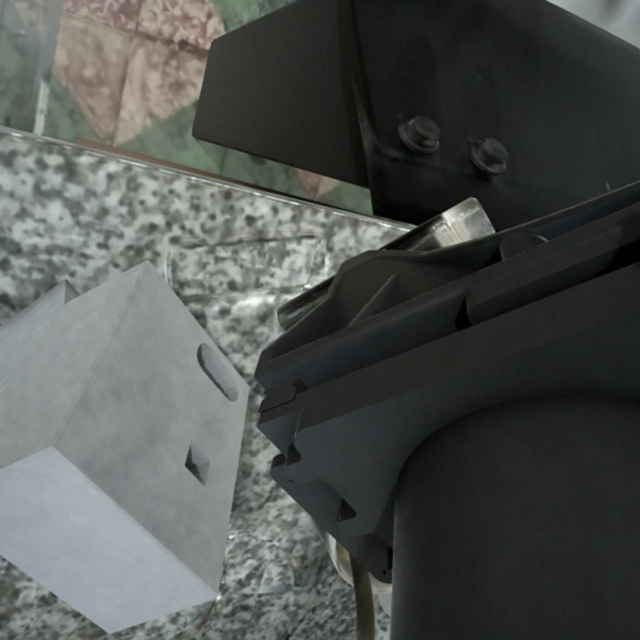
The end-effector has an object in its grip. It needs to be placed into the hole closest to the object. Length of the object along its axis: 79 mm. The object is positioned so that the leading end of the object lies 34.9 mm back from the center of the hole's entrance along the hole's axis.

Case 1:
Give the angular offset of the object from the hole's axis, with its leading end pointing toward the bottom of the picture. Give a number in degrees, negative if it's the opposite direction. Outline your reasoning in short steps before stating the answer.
Leading end at (293,334)
50 mm back along its center line: (412,267)
If it were straight, that would be at (418,277)
The difference has a component of 11.7 px toward the top of the picture
At about 2.89 px/mm, that's 11.7 / 2.89 = 4.0 mm
Its rear end leans asin(4.0 / 50) = 5° that way, so its leading end points toward the bottom of the picture
Final answer: 5
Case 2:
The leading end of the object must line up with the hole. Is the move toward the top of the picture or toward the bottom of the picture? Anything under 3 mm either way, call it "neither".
neither
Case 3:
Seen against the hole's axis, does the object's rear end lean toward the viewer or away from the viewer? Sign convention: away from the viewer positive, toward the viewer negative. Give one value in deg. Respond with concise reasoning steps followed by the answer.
If it were straight, the object would be seen about 72° from end-on
It's seen about 72° from end-on
Its rear end leans 72 - 72 = 0°
Final answer: 0
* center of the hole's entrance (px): (218,372)
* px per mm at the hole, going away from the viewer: 1.2
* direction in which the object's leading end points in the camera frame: [-0.84, 0.47, 0.27]
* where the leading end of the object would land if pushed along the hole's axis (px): (214,370)
